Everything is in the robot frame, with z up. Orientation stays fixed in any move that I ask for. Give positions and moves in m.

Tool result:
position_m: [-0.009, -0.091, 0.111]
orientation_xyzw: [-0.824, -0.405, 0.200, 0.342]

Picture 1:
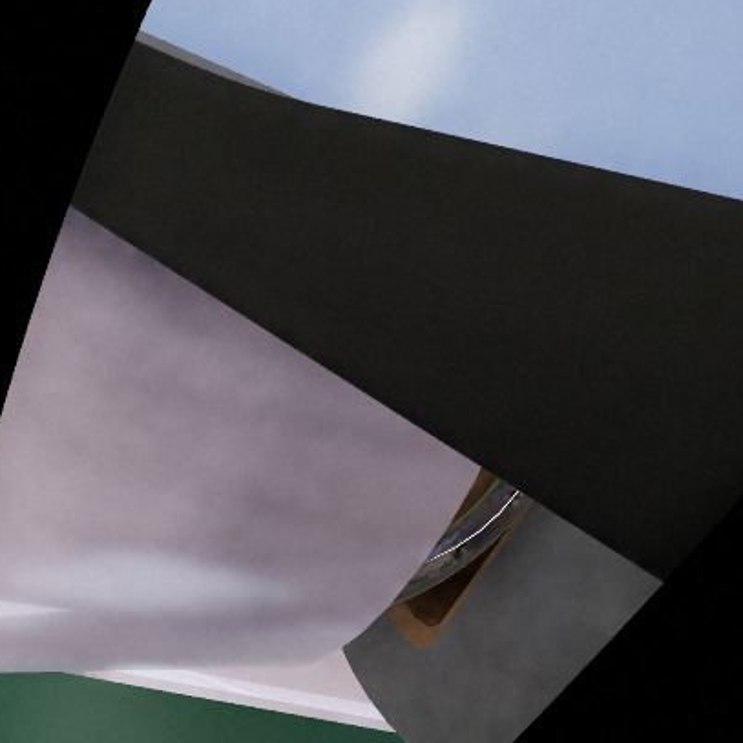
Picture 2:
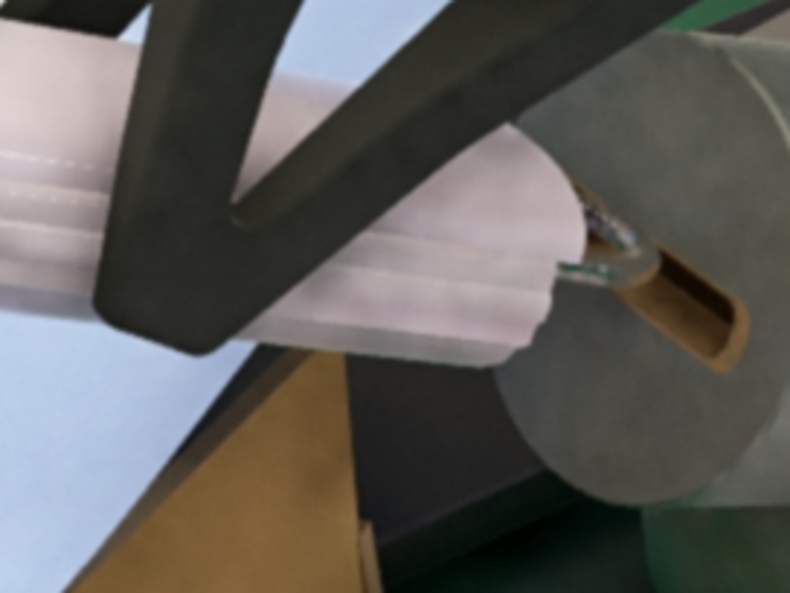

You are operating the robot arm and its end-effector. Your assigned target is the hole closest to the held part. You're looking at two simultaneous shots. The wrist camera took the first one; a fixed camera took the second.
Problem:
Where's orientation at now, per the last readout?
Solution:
[-0.824, -0.405, 0.200, 0.342]

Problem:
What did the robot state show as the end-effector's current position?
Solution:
[-0.009, -0.091, 0.111]
